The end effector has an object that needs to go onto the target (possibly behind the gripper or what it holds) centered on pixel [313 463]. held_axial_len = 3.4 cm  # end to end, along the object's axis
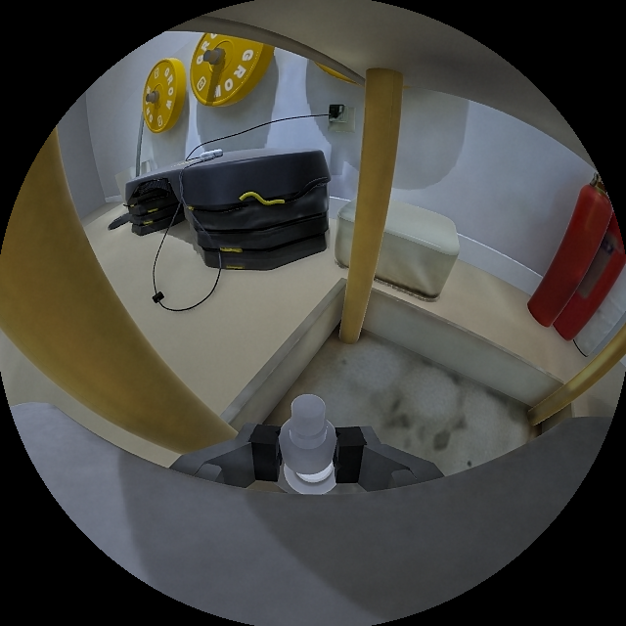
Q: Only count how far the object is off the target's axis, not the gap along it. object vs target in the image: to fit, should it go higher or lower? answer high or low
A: low
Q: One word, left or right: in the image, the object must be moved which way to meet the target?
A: right
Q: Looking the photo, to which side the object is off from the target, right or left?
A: Left
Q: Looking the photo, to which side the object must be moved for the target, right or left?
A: Right
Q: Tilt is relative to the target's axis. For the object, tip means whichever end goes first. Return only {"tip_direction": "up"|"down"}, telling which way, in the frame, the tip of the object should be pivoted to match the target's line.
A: {"tip_direction": "up"}
